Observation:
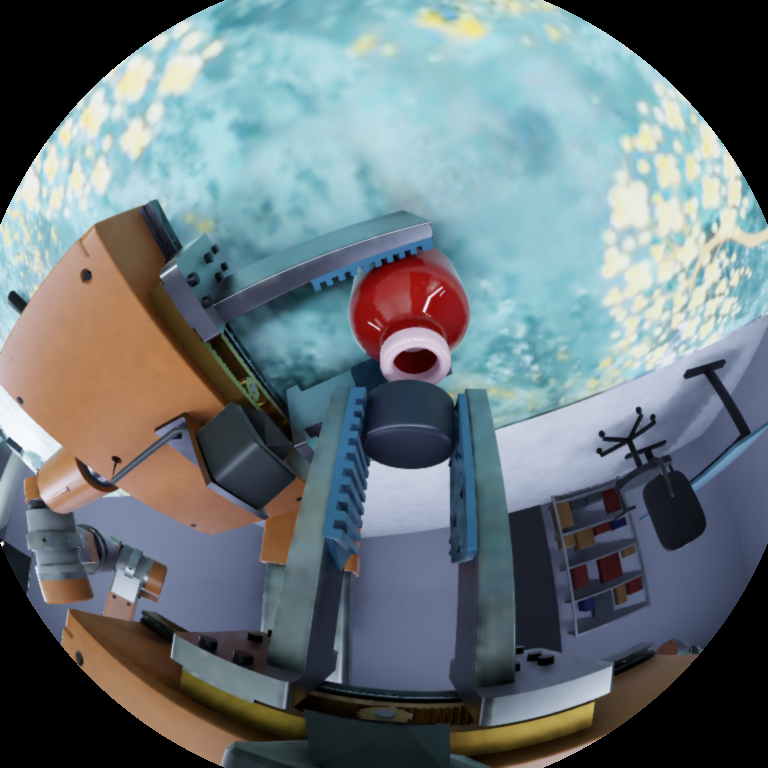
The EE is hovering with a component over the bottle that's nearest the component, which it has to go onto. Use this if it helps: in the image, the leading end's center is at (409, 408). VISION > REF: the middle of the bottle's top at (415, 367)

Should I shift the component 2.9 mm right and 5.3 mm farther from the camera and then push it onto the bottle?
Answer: Not yet. That move goes the wrong way. Swing the component's tail end 6° right, pivoting on its leading end. Move the component 2.9 mm right and 5.3 mm closer to the camera. Then slide it straight on.
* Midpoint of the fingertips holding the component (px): (409, 415)
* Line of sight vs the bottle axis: 45°
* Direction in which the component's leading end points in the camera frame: [0.09, -0.76, 0.65]
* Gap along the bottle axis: 11.2 mm
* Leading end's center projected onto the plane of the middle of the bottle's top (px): (407, 380)
